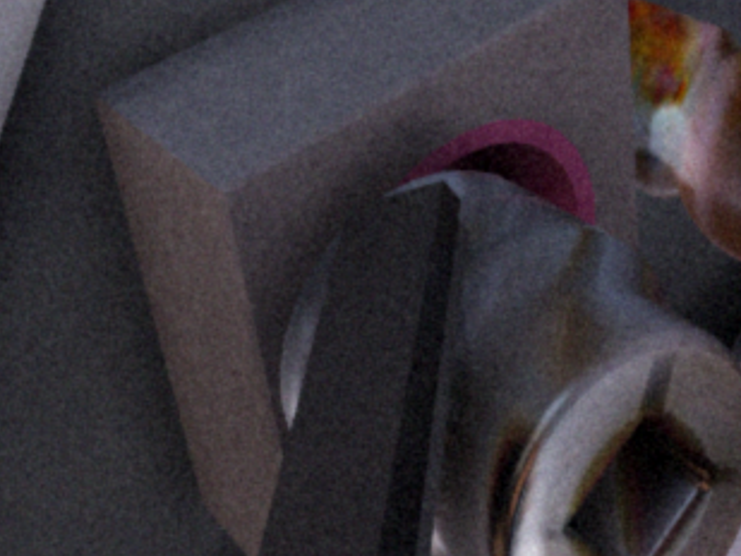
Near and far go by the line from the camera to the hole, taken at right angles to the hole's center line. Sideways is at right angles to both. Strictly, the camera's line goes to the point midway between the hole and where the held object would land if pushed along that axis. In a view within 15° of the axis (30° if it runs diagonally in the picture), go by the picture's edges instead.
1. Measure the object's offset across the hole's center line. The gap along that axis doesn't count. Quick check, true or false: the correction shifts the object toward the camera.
False
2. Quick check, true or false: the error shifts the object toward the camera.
True
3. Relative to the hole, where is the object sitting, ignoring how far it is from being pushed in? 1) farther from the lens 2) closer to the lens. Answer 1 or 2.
2
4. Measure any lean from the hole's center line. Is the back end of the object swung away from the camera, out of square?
No
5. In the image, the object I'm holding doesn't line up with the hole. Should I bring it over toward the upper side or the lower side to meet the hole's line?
upper
